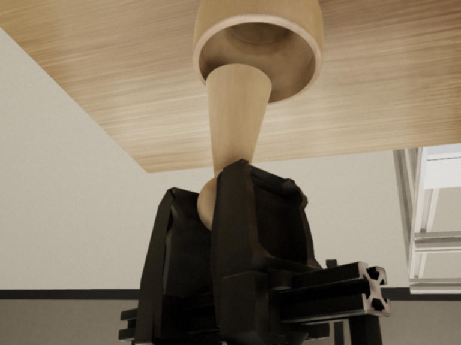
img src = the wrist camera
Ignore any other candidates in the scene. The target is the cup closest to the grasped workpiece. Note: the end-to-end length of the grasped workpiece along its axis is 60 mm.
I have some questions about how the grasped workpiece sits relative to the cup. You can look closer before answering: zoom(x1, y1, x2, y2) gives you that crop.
zoom(110, 0, 350, 240)
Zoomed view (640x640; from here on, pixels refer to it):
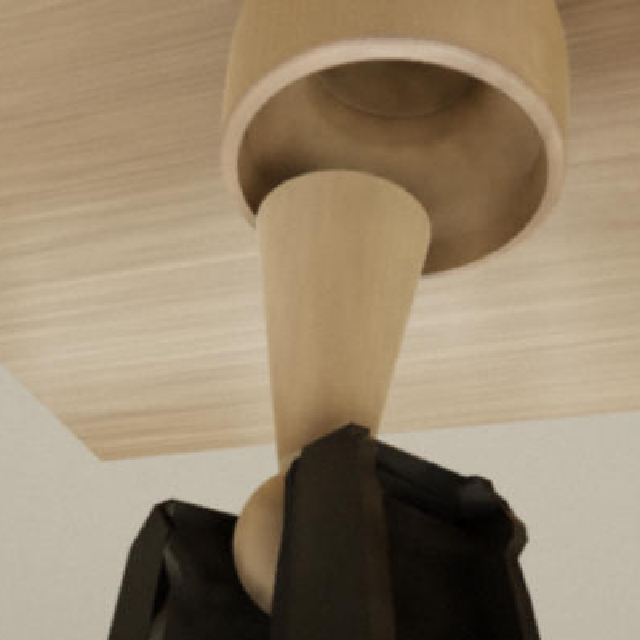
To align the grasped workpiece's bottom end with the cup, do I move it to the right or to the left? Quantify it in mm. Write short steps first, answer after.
Leading end at [343, 229], cup at [391, 178]
Gap along the axis ≈ 2.8 mm
Pushed straight in, it lands at [344, 213]
Its miss has a component of 43.9 px to the left
Scale that way ≈ 7.1 px/mm
Offset = 43.9 / 7.1 = 6.2 mm
Answer: Right, 6.2 mm
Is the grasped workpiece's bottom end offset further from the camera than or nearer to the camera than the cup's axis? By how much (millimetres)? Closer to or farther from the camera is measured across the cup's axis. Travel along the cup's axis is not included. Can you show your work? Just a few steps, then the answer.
Leading end at [343, 229], cup at [391, 178]
Gap along the axis ≈ 2.8 mm
Pushed straight in, it lands at [344, 213]
Its miss has a component of 38.4 px further from the camera
Scale that way ≈ 4.81 px/mm
Offset = 38.4 / 4.81 = 8.0 mm
Answer: Further, 8.0 mm
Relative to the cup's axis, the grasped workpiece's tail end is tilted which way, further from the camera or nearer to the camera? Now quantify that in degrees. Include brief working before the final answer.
Leading end at [343, 229]
30 mm back along its center line: [327, 409]
If it were straight, that would be at [328, 408]
The difference has a component of 1.1 px further from the camera
At about 3.93 px/mm, that's 1.1 / 3.93 = 0.3 mm
Its tail end leans asin(0.3 / 30) = 1° that way, so its leading end points nearer to the camera
Answer: Further, 1 deg
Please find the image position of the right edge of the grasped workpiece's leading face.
[430, 235]
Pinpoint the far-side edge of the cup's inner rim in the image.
[381, 273]
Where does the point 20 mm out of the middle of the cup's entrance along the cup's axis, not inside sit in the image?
[384, 295]
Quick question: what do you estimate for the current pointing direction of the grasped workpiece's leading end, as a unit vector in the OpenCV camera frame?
[0.08, -0.88, 0.47]
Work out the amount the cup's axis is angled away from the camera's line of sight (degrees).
48 deg
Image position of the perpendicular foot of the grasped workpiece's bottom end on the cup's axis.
[390, 193]
